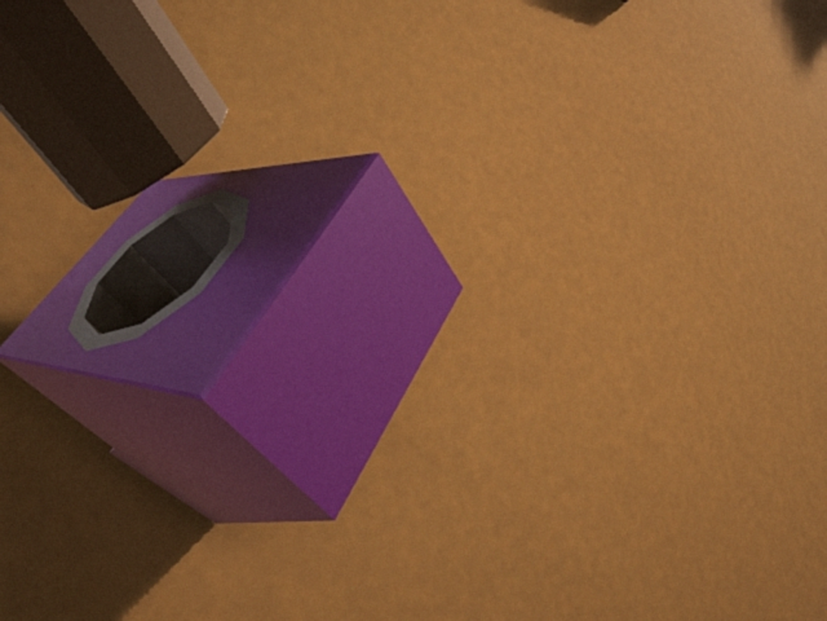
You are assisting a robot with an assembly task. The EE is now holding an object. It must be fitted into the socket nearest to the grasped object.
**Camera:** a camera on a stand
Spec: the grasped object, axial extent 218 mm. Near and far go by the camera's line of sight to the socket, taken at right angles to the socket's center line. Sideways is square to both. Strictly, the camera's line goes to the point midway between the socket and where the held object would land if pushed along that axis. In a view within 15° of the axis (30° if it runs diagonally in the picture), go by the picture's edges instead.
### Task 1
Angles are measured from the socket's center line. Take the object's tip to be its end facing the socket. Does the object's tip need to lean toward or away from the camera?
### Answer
It needs to lean away from the camera.
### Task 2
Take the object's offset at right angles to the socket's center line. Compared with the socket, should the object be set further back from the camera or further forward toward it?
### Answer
Further forward
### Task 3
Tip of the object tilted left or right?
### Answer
Left
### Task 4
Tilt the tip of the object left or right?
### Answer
Right
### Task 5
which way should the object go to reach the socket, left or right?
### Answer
left
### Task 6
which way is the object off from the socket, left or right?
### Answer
right
